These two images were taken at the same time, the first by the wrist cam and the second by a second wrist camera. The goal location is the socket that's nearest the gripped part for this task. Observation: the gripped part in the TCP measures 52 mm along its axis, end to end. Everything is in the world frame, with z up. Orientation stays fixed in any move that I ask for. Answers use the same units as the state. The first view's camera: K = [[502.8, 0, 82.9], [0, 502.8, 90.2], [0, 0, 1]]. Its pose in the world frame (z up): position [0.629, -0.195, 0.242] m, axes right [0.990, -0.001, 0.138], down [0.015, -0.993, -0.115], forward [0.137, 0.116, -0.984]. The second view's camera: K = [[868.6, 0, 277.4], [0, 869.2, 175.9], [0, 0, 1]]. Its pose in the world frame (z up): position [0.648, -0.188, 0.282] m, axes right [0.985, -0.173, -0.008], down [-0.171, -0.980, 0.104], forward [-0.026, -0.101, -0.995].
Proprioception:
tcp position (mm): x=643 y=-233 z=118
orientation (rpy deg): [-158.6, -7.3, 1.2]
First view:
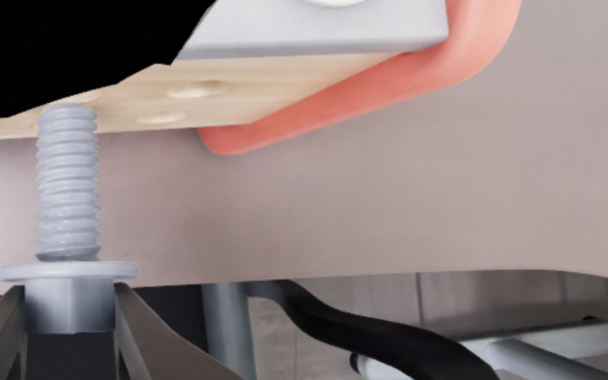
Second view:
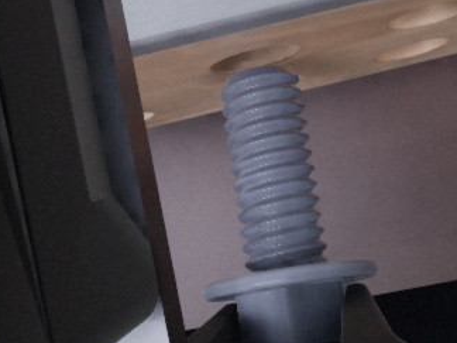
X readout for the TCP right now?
643 mm
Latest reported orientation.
[-158.6, -7.3, 1.2]
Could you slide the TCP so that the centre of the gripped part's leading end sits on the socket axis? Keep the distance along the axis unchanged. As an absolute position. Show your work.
Now at x=643 y=-233 z=118
Move by x=0 y=1 z=4
x: 643 + 0 = 643
y: -233 + 1 = -232
z: 118 + 4 = 122
Answer: x=643 y=-232 z=122
